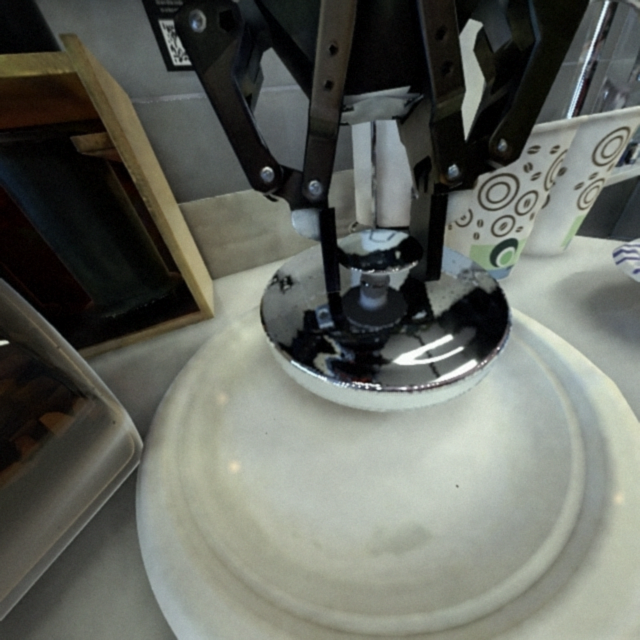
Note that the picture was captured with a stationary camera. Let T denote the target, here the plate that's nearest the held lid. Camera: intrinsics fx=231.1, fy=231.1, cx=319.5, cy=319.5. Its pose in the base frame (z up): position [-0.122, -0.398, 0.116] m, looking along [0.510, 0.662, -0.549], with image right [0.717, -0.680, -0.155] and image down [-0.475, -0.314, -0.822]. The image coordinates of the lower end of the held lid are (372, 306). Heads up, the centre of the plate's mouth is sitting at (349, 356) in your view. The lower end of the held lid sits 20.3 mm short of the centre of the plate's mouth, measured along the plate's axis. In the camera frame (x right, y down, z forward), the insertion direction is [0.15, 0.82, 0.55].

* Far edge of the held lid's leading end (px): (366, 252)
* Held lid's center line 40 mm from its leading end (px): (377, 244)
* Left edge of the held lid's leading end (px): (268, 308)
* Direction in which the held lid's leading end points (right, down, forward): [0.09, 0.71, 0.70]
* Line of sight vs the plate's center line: 47°
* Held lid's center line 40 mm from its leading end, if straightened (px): (370, 239)
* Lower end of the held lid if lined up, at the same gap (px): (346, 328)
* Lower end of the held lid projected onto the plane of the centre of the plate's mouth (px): (373, 332)
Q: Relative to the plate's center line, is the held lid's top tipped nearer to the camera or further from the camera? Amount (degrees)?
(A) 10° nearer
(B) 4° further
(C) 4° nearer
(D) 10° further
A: A
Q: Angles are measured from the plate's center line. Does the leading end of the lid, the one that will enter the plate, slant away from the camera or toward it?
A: away
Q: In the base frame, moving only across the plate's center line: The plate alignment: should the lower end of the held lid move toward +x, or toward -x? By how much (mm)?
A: -x, 25.8 mm
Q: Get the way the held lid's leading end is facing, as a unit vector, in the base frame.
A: [0.09, 0.17, -0.98]
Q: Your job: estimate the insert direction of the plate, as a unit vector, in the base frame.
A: [0.00, 0.00, -1.00]
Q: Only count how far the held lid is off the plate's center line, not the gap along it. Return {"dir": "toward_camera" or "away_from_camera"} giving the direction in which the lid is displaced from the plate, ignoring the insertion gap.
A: {"dir": "away_from_camera"}
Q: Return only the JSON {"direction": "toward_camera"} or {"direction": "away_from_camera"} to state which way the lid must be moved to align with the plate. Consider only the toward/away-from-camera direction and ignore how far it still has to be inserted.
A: {"direction": "toward_camera"}
